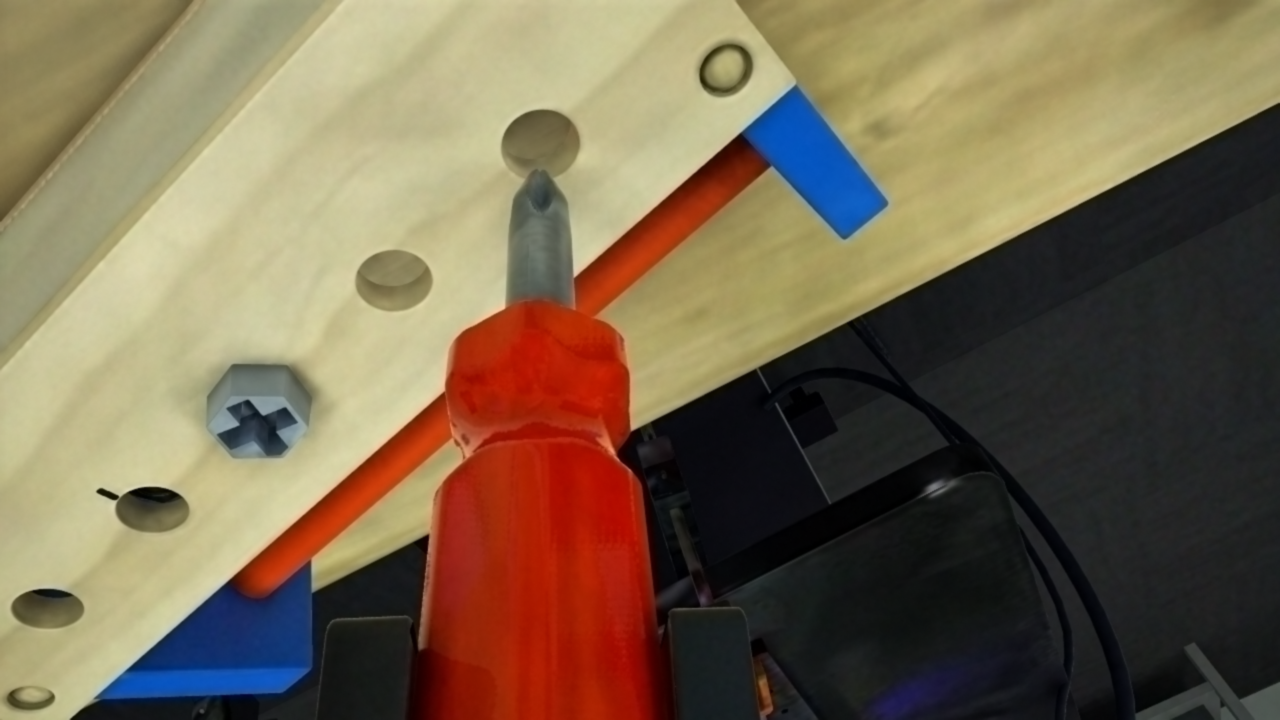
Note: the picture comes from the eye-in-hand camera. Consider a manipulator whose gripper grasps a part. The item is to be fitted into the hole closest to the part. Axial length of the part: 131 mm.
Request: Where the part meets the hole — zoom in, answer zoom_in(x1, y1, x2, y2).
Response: zoom_in(410, 50, 670, 310)
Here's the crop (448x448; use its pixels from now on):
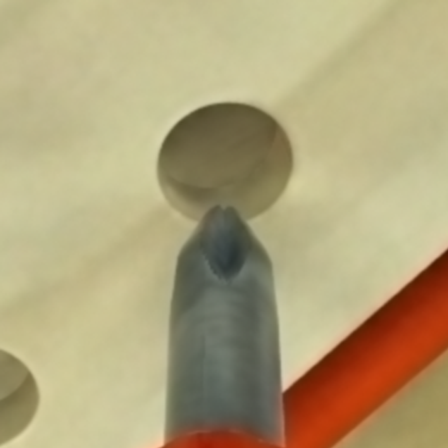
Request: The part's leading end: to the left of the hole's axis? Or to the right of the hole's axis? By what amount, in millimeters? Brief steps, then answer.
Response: Leading end at (223, 221), hole at (225, 166)
Gap along the axis ≈ 13.6 mm
Pushed straight in, it lands at (202, 160)
Its miss has a component of 19.4 px to the left
Scale that way ≈ 9.19 px/mm
Offset = 19.4 / 9.19 = 2.1 mm
Final answer: 2.1 mm left
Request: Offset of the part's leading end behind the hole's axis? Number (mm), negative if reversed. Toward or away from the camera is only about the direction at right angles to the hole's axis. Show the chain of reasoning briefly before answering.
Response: Leading end at (223, 221), hole at (225, 166)
Gap along the axis ≈ 13.6 mm
Pushed straight in, it lands at (202, 160)
Its miss has a component of 12.8 px toward the viewer
Scale that way ≈ 8.33 px/mm
Offset = 12.8 / 8.33 = 1.5 mm
Final answer: -1.5
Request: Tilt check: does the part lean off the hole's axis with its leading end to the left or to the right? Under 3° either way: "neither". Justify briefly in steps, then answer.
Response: Leading end at (223, 221)
30 mm back along its center line: (224, 389)
If it were straight, that would be at (278, 384)
The difference has a component of 52.7 px to the left
At about 11.23 px/mm, that's 52.7 / 11.23 = 4.7 mm
Its back end leans asin(4.7 / 30) = 9° that way, so its leading end points to the right
Final answer: right
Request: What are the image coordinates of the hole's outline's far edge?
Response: (244, 223)
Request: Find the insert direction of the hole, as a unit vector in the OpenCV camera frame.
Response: [-0.24, -0.62, 0.75]
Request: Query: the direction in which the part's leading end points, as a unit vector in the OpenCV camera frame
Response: [-0.08, -0.64, 0.76]
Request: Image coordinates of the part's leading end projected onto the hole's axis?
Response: (247, 227)
